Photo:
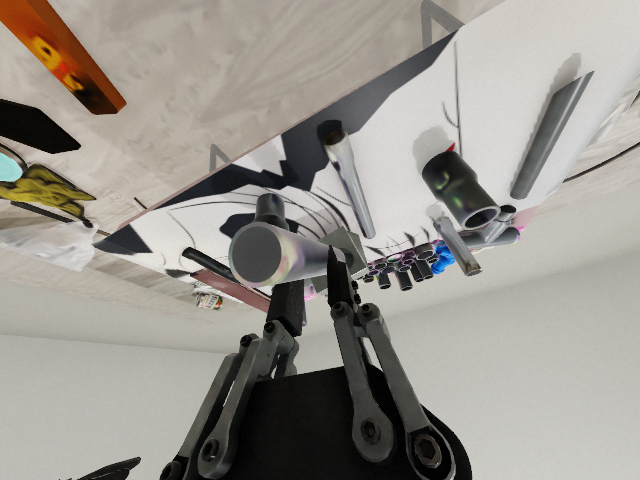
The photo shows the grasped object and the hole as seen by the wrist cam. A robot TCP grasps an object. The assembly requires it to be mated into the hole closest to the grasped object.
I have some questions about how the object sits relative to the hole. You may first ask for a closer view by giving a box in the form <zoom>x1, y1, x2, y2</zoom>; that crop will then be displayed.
<zoom>280, 200, 380, 300</zoom>
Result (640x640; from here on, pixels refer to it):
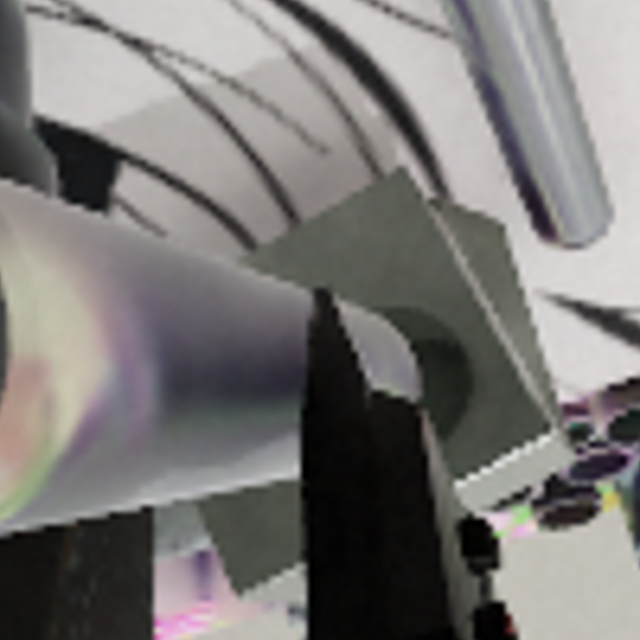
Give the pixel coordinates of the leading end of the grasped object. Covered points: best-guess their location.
x=340, y=386
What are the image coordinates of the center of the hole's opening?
x=395, y=382
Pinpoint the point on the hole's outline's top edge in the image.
x=393, y=307
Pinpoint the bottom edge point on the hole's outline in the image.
x=397, y=459
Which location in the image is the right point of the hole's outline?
x=472, y=377
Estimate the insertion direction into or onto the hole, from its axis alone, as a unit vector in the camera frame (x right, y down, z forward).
[0.32, 0.26, 0.91]
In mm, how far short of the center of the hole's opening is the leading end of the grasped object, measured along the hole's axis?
Hard to tell at this size: about 36 to 64 mm. A closer look would settle it.
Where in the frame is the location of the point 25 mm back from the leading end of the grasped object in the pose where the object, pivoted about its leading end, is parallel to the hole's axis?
x=296, y=358
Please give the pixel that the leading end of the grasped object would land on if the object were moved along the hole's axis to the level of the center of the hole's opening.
x=405, y=427
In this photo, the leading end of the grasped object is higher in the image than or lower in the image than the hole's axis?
lower
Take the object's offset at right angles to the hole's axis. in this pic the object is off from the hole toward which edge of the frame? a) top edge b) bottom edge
b
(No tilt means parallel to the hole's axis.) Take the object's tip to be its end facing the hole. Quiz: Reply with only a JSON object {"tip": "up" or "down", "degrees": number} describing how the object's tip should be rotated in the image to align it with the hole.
{"tip": "down", "degrees": 9}
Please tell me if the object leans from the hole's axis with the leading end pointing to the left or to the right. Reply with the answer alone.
left
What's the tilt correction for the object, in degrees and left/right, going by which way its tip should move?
2° right
